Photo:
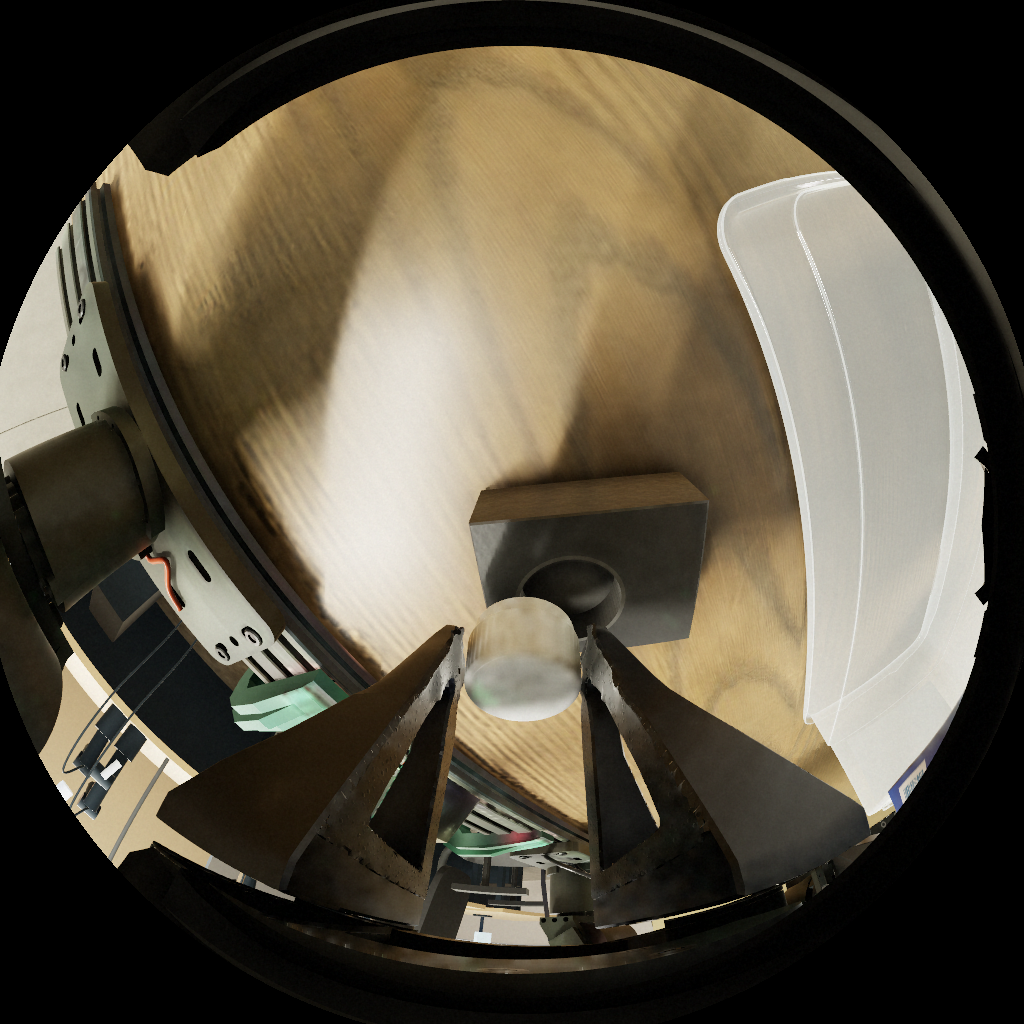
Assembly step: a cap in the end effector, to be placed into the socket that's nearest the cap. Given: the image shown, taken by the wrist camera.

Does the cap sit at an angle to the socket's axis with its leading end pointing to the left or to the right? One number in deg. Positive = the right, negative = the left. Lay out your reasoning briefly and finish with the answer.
Leading end at x=524, y=635
20 mm back along its center line: x=522, y=688
If it were straight, that would be at x=521, y=688
The difference has a component of 1.9 px to the right
At about 4.03 px/mm, that's 1.9 / 4.03 = 0.5 mm
Its back end leans asin(0.5 / 20) = 1° that way, so its leading end points to the left
So: -1

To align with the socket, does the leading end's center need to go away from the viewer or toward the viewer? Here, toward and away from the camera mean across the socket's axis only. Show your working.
Leading end at x=524, y=635, socket at x=570, y=603
Gap along the axis ≈ 10.1 mm
Pushed straight in, it lands at x=525, y=613
Its miss has a component of 8.9 px away from the viewer
Scale that way ≈ 2.49 px/mm
Offset = 8.9 / 2.49 = 3.6 mm
So: toward

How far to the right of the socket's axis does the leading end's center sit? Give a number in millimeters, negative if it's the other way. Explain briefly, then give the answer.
Leading end at x=524, y=635, socket at x=570, y=603
Gap along the axis ≈ 10.1 mm
Pushed straight in, it lands at x=525, y=613
Its miss has a component of 45.9 px to the left
Scale that way ≈ 3.25 px/mm
Offset = 45.9 / 3.25 = 14.1 mm
So: -14.1
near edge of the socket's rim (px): x=571, y=559
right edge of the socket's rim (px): x=621, y=600
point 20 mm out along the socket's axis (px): x=575, y=649
